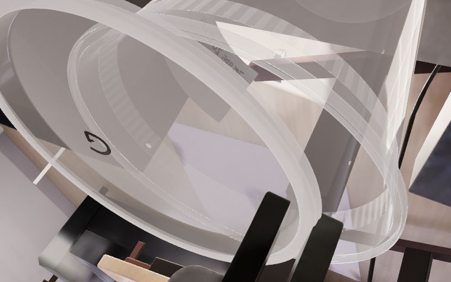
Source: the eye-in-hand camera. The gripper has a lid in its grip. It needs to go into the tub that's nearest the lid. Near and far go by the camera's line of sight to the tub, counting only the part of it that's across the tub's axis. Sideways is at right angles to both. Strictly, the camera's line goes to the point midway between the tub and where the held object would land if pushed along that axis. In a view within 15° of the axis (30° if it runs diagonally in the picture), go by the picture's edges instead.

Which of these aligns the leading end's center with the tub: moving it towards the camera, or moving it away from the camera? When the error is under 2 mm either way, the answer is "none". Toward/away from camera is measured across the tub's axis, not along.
none

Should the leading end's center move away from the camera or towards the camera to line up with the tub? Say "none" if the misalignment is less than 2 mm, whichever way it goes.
none

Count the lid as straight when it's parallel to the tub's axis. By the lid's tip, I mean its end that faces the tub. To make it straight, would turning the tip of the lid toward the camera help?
Yes

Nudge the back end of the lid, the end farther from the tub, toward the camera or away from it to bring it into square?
Away from it
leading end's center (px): (149, 144)
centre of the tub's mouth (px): (219, 169)
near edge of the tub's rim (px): (297, 87)
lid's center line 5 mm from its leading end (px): (141, 155)
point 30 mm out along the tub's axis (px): (172, 247)
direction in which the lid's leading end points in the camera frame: [0.44, -0.72, 0.54]
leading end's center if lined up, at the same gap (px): (210, 184)
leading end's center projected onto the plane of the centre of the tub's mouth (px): (160, 130)
